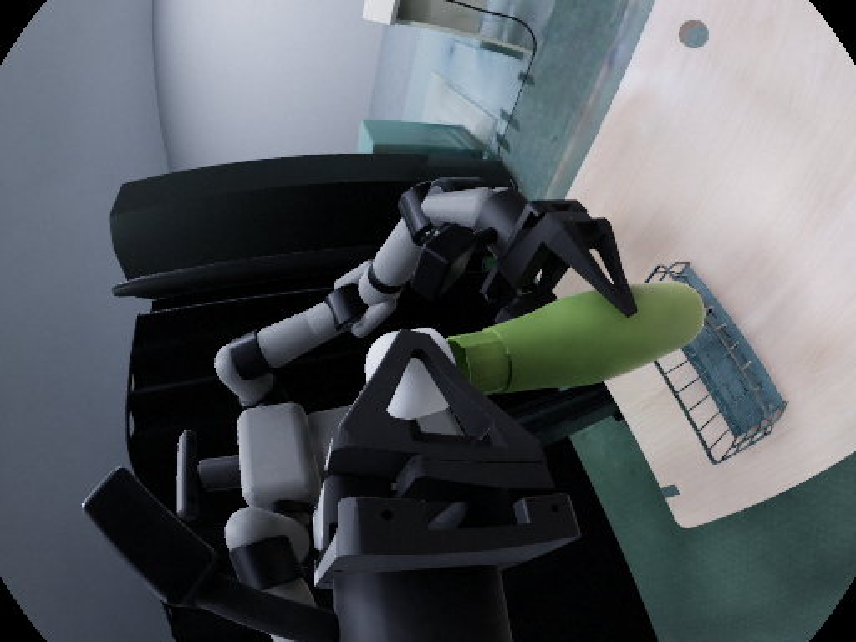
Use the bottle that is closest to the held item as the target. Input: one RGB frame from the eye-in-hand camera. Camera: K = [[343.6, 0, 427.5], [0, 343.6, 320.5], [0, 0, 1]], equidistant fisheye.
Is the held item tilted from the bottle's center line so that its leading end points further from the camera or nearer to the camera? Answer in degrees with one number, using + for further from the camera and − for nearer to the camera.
14
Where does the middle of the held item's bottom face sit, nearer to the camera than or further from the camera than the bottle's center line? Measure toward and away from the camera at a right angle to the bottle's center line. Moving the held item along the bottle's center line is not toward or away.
Nearer
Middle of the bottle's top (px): [455, 369]
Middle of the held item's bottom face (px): [430, 369]
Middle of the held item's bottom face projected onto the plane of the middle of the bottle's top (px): [464, 362]
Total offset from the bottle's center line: 13.2 mm
